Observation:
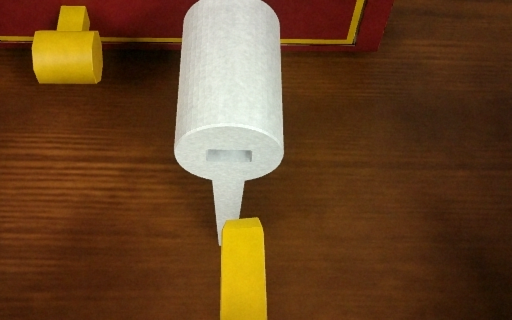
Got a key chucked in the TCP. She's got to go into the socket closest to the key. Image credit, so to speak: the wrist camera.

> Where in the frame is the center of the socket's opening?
[229, 155]
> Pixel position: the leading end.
[242, 219]
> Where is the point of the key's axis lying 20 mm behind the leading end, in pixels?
[243, 313]
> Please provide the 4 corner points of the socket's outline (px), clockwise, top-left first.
[205, 149], [252, 150], [251, 162], [206, 161]
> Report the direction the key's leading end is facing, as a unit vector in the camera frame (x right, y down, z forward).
[-0.03, -0.77, 0.64]
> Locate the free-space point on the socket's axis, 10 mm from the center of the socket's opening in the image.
[228, 195]
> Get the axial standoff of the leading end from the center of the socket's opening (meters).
0.0190 m
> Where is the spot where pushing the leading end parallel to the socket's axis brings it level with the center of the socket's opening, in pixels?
[243, 138]
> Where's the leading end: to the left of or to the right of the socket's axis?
right
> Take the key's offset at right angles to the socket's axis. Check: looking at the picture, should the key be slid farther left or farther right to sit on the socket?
Farther left
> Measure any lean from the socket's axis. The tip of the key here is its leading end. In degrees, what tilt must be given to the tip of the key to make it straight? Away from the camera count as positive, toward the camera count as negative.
-10°
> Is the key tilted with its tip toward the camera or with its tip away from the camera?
It's tilted 10° with its tip away from the camera.
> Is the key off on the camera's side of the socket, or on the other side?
the camera's side
